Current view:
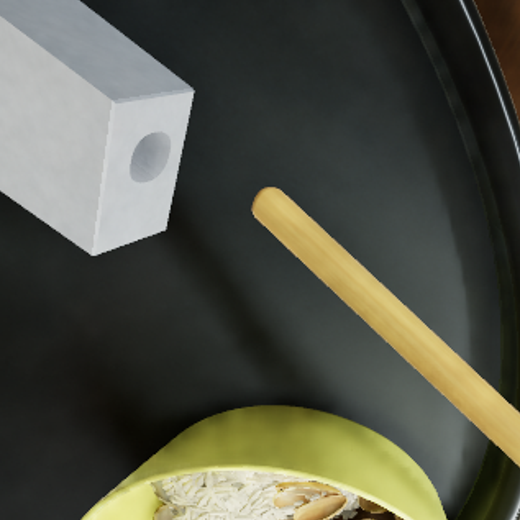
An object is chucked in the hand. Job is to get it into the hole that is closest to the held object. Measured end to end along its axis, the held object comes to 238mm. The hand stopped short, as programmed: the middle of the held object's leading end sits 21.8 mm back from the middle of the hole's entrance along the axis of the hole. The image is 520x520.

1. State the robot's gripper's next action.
Tilt the object's rear end 6° toward the top of the picture and 8° away from the viewer, pivoting on its leading end. Move the object 7 mm toward the bottom of the picture and 3 mm away from the viewer. Then slide it straight in.
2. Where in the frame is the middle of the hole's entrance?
(150, 157)
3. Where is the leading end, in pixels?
(263, 199)
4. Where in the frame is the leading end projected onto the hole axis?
(249, 231)
